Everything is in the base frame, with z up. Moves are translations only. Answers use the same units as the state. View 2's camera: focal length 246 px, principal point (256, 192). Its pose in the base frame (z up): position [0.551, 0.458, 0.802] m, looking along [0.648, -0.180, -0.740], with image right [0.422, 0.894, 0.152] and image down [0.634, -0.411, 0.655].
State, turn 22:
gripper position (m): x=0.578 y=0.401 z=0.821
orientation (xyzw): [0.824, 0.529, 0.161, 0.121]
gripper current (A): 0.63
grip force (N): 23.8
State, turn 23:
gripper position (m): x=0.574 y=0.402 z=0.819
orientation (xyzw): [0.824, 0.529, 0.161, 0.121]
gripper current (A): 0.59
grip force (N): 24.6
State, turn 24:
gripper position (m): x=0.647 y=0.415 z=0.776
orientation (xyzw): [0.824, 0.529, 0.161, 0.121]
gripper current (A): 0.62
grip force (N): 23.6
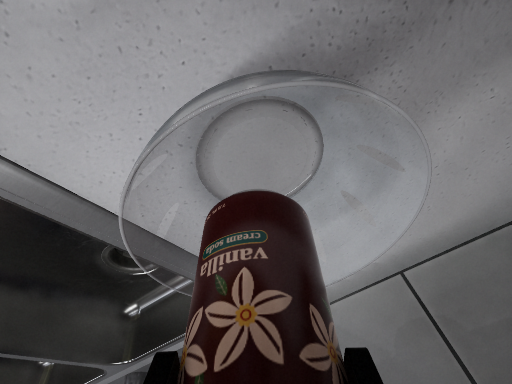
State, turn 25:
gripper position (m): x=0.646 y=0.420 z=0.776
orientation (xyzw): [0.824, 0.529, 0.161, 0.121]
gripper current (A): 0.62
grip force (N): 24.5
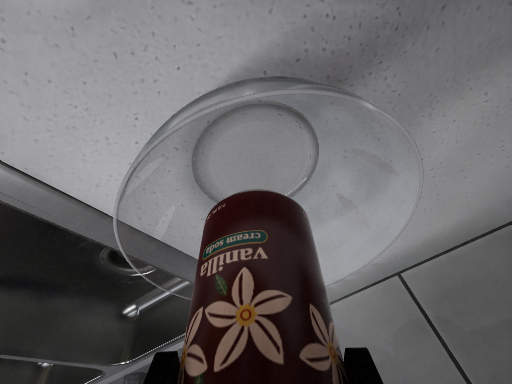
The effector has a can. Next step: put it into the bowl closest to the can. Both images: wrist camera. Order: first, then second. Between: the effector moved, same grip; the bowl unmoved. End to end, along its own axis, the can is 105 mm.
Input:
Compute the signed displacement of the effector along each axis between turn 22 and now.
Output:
x=0.068 y=0.019 z=-0.045
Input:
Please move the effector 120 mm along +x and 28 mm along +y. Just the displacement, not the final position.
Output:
x=0.120 y=0.028 z=0.000
